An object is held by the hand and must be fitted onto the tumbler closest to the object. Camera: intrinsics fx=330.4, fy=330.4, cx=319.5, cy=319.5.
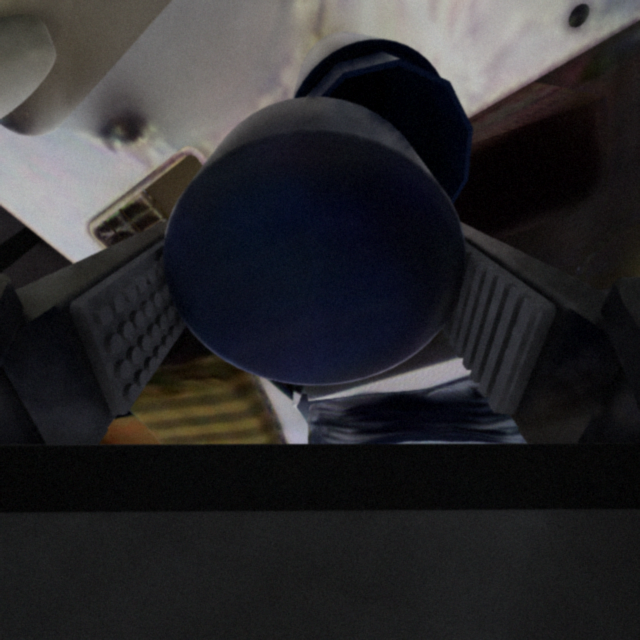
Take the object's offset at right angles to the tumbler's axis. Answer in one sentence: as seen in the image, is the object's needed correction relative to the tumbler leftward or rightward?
Its needed correction is rightward.

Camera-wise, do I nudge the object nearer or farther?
nearer
